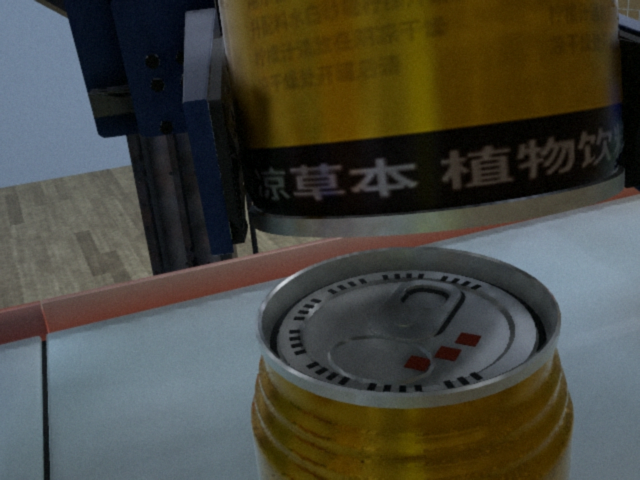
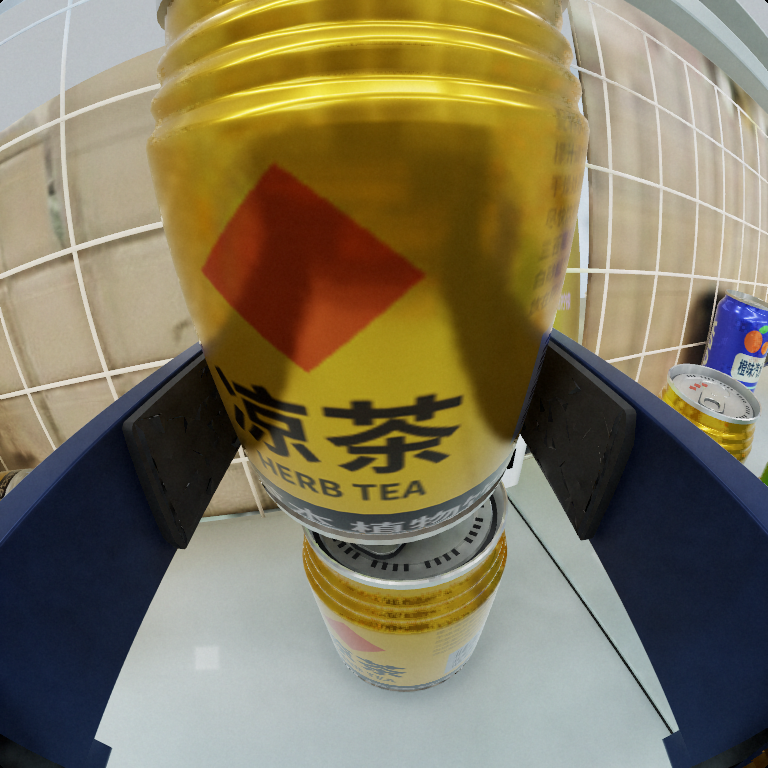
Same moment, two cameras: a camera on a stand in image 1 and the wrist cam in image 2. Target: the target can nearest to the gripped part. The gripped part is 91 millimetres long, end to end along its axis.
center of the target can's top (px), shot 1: [403, 306]
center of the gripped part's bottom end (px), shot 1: [430, 200]
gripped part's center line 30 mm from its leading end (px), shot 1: [413, 29]
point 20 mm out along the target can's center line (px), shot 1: [399, 211]
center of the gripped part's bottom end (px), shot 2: [380, 424]
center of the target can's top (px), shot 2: [403, 494]
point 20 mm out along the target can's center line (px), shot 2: [402, 437]
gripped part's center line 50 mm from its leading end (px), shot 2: [371, 223]
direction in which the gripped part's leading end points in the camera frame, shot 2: [0.03, 0.75, 0.66]
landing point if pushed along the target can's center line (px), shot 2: [384, 489]
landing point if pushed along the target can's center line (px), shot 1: [432, 308]
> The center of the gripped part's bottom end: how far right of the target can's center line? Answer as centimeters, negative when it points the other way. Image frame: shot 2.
-0.52
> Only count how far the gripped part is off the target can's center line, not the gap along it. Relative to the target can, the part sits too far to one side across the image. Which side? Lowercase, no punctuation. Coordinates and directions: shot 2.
left
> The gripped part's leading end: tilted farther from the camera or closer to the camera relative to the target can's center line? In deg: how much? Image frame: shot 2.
farther, 13°
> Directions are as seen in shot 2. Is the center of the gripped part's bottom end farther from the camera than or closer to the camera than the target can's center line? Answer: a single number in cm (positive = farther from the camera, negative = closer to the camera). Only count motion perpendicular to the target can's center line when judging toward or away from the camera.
0.26
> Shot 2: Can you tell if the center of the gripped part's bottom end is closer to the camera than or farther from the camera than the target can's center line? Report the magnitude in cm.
farther, 0.26 cm
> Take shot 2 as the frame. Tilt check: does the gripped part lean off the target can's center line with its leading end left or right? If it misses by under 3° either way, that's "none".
none
